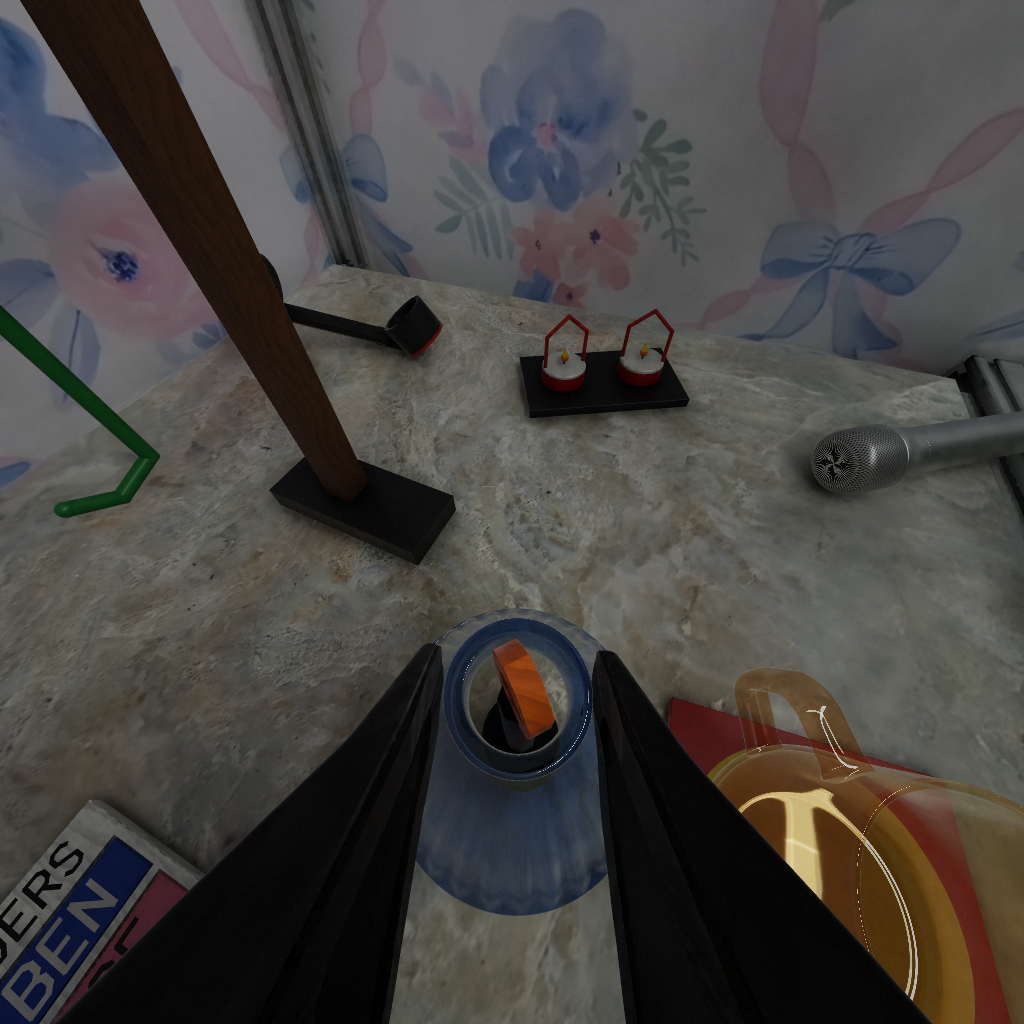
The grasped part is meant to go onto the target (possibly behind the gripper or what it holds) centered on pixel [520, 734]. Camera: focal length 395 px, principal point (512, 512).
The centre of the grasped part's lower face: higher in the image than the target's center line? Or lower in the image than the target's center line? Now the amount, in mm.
0.0 mm
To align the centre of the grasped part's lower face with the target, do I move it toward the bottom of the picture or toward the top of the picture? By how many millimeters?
0.0 mm
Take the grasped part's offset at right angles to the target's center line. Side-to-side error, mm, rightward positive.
-1.6 mm
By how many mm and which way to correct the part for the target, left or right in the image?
1.6 mm right
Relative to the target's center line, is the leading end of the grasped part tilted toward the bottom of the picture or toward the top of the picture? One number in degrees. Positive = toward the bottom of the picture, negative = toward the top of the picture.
-0.8
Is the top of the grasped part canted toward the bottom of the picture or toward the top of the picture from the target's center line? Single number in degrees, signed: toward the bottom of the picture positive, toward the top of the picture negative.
0.8
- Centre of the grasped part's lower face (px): (516, 733)
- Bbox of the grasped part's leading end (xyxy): [386, 609, 647, 914]
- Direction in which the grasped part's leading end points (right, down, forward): [0.00, 0.57, 0.82]
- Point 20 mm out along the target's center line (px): (520, 726)
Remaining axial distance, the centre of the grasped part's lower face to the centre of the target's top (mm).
Can't tell exactly when looking along the axis: about 0 to 9 mm. A side view would help.
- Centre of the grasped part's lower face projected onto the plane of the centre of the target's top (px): (516, 734)
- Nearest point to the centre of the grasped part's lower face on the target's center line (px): (520, 733)
